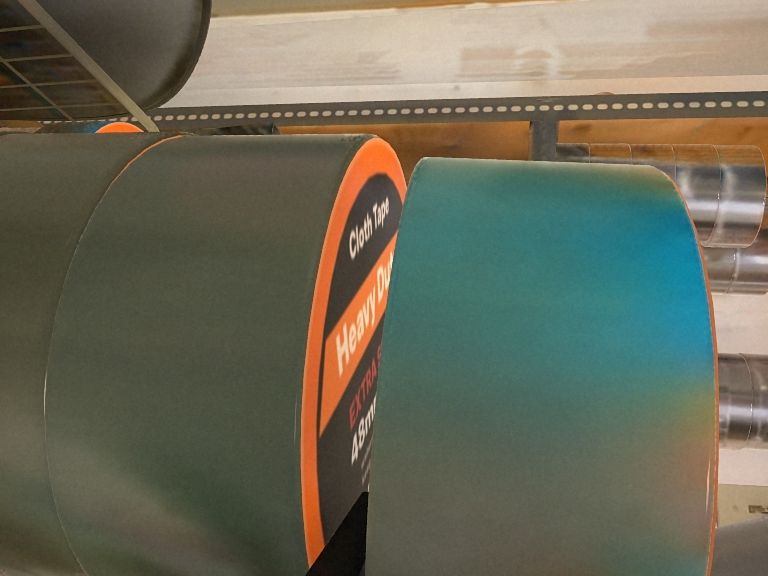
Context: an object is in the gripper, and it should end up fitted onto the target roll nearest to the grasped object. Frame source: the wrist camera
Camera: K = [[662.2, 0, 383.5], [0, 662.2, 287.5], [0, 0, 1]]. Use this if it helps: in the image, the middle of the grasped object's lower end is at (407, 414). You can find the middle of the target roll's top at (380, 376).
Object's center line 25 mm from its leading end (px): (508, 423)
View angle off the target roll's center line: 78 deg
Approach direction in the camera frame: [-0.98, -0.04, 0.21]
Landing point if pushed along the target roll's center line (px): (372, 411)
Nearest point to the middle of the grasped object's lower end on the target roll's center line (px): (413, 378)
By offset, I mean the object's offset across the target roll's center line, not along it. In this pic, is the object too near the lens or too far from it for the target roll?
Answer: Too near
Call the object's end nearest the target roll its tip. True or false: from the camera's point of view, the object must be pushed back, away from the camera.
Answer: True
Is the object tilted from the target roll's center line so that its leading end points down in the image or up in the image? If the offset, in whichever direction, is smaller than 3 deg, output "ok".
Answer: ok
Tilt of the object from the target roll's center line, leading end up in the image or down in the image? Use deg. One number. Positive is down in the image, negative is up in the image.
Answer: -1
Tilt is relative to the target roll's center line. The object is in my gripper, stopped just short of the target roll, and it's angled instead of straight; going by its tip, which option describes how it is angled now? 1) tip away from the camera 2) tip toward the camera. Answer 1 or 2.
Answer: 2
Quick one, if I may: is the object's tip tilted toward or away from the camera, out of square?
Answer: Toward
